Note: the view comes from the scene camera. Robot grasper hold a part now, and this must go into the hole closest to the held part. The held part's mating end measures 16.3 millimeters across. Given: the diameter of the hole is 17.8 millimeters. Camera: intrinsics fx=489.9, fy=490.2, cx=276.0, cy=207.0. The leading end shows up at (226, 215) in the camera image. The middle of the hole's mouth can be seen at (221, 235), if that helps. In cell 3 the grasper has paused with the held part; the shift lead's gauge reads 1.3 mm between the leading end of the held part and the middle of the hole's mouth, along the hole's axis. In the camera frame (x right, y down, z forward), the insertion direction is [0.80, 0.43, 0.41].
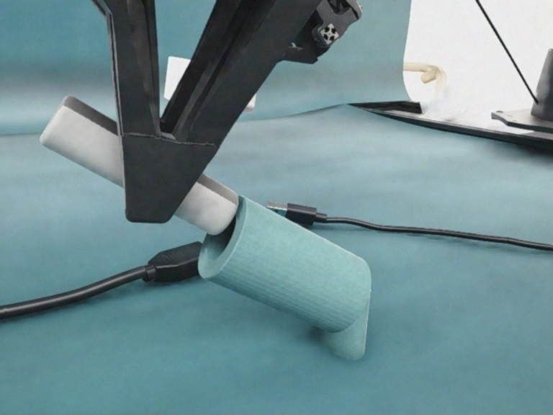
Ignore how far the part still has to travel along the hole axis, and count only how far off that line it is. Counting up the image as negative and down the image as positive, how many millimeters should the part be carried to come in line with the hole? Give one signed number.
+7 mm
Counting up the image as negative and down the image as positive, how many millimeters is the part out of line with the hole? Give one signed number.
-7 mm
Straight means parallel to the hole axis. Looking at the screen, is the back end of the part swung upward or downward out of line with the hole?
upward
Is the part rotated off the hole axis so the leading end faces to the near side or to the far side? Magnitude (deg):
far side, 1.9 deg
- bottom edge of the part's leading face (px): (214, 236)
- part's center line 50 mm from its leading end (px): (82, 134)
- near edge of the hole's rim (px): (230, 240)
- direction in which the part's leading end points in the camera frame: [0.77, 0.46, 0.44]
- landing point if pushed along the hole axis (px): (229, 216)
